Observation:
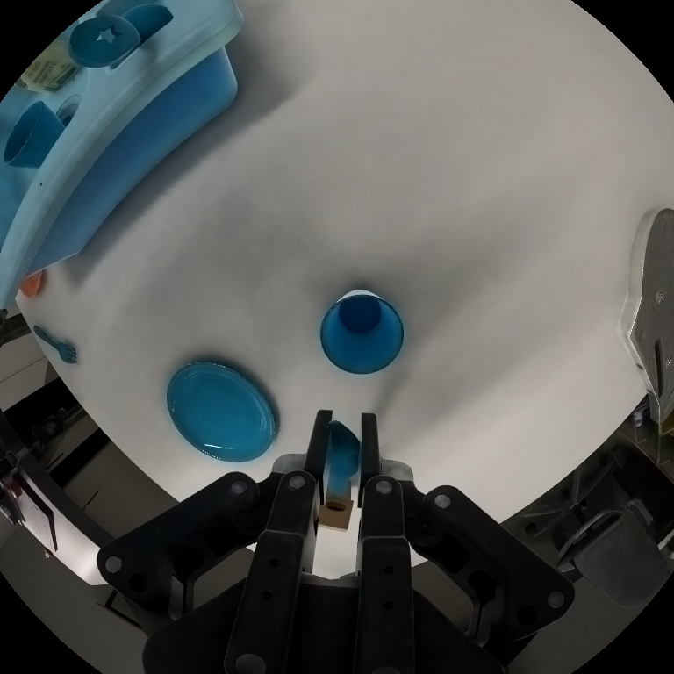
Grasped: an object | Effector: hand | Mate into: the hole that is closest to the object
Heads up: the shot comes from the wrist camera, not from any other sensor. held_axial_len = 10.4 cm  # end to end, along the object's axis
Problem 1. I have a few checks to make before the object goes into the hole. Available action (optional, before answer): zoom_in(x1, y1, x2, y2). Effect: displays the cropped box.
zoom_in(290, 450, 390, 550)
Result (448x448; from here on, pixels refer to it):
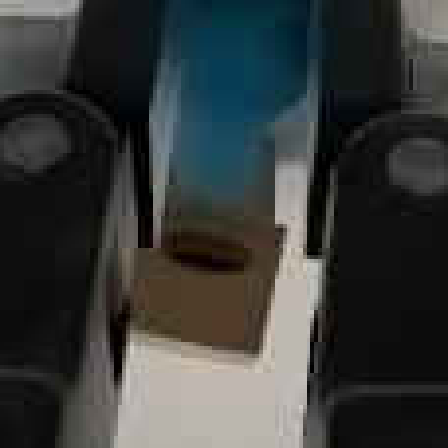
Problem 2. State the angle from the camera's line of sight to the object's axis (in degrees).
15.1°
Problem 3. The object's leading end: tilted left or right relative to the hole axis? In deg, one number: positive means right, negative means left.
-1.5
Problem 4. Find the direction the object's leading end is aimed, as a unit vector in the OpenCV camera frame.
[-0.03, 0.73, 0.68]
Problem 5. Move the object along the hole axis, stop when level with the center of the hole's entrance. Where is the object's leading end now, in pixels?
(212, 199)
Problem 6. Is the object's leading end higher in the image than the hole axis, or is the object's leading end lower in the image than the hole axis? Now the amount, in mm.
higher, 8.7 mm
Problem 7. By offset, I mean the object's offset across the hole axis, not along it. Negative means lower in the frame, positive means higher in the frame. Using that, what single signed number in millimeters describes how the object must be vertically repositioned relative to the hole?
-8.7 mm
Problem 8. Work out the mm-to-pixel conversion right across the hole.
6.5
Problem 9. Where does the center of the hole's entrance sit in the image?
(204, 251)
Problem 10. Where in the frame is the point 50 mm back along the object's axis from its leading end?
(226, 94)
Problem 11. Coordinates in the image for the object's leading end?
(212, 197)
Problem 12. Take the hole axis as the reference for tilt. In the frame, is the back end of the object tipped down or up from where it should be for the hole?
up
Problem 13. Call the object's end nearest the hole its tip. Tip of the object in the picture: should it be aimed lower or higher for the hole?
higher
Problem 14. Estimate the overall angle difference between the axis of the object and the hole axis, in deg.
5.2°
